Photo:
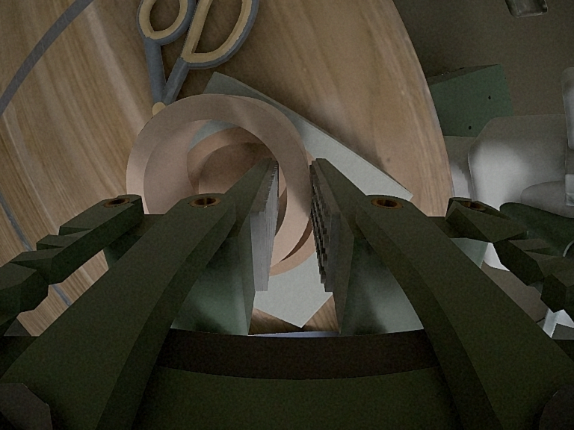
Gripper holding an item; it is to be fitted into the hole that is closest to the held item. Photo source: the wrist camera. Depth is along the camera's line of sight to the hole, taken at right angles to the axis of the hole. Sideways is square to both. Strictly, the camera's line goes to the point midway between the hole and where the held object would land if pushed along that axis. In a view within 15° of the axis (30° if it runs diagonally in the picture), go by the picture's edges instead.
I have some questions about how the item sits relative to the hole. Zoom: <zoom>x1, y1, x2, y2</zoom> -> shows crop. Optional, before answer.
<zoom>40, 0, 370, 330</zoom>
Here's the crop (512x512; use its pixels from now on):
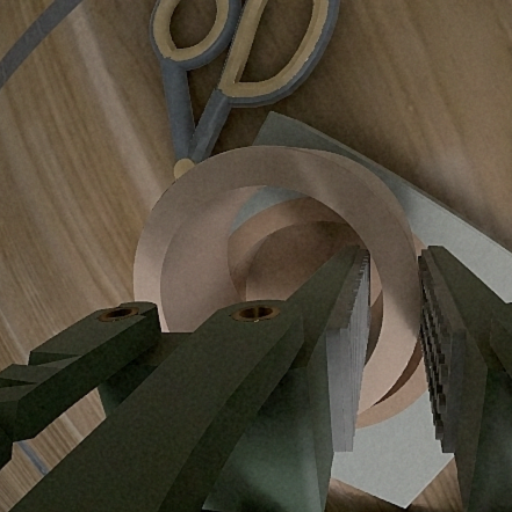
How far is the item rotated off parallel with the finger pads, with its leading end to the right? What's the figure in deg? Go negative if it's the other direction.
1
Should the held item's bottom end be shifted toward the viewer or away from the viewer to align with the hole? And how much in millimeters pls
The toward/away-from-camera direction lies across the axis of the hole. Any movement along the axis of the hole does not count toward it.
away, 20.7 mm
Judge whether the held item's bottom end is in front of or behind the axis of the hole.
in front
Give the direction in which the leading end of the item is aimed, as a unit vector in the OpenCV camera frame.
[0.03, -0.40, 0.92]
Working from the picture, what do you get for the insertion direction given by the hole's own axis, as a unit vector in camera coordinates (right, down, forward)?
[0.02, -0.41, 0.91]
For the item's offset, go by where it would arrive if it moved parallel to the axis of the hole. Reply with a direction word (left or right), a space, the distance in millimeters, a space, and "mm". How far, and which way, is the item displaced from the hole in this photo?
left 18.0 mm
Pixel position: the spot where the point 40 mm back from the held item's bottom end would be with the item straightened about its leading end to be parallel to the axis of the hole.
(275, 295)
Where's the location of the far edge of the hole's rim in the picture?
(280, 401)
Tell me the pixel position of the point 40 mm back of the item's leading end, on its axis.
(274, 294)
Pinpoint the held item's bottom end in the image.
(304, 259)
